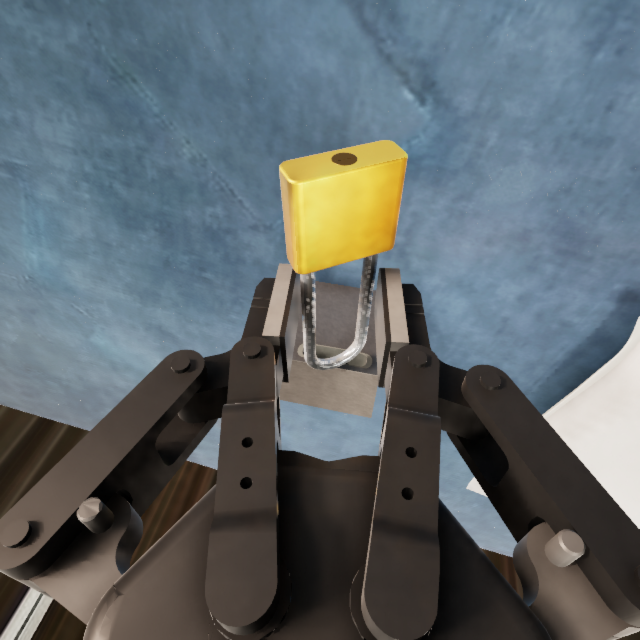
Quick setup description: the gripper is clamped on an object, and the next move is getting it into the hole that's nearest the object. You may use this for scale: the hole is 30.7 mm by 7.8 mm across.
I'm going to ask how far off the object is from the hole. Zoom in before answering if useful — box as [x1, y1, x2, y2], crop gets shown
[230, 140, 540, 450]
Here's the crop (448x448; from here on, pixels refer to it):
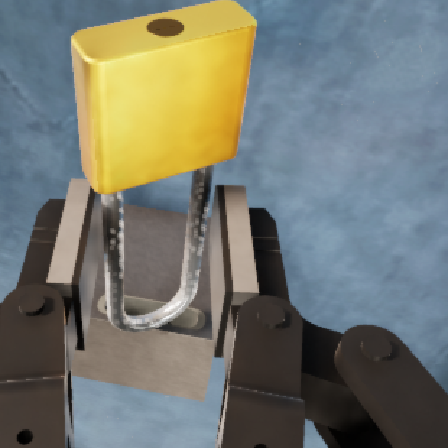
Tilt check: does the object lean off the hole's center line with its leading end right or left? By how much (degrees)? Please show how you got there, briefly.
Leading end at (151, 325)
50 mm back along its center line: (154, 210)
If it were straight, that would be at (158, 209)
The difference has a component of 3.8 px left
At about 3.96 px/mm, that's 3.8 / 3.96 = 1.0 mm
Its rear end leans asin(1.0 / 50) = 1° that way, so its leading end points right
Answer: 1° right
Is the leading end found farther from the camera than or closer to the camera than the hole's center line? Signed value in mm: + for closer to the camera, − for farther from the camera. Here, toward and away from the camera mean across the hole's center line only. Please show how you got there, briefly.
Leading end at (151, 325), hole at (151, 310)
Gap along the axis ≈ 2.3 mm
Pushed straight in, it lands at (151, 330)
Its miss has a component of 19.3 px closer to the camera
Scale that way ≈ 2.51 px/mm
Offset = 19.3 / 2.51 = 7.7 mm
Answer: 7.7
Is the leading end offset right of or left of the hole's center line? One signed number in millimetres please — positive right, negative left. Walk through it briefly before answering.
Leading end at (151, 325), hole at (151, 310)
Gap along the axis ≈ 2.3 mm
Pushed straight in, it lands at (151, 330)
Its miss has a component of 1.2 px right
Scale that way ≈ 3.12 px/mm
Offset = 1.2 / 3.12 = 0.4 mm
Answer: 0.4
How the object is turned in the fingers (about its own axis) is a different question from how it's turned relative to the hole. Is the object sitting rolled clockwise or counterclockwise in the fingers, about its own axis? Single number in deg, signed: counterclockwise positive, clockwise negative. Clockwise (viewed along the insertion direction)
26
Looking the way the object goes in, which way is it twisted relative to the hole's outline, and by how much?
Counterclockwise, 35°
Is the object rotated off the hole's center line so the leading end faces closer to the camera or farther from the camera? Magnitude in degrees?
1° farther
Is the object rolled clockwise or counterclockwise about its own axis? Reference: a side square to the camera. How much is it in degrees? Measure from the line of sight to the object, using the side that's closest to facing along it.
25° counterclockwise
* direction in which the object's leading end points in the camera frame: [0.01, 0.66, 0.75]
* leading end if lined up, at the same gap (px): (151, 306)
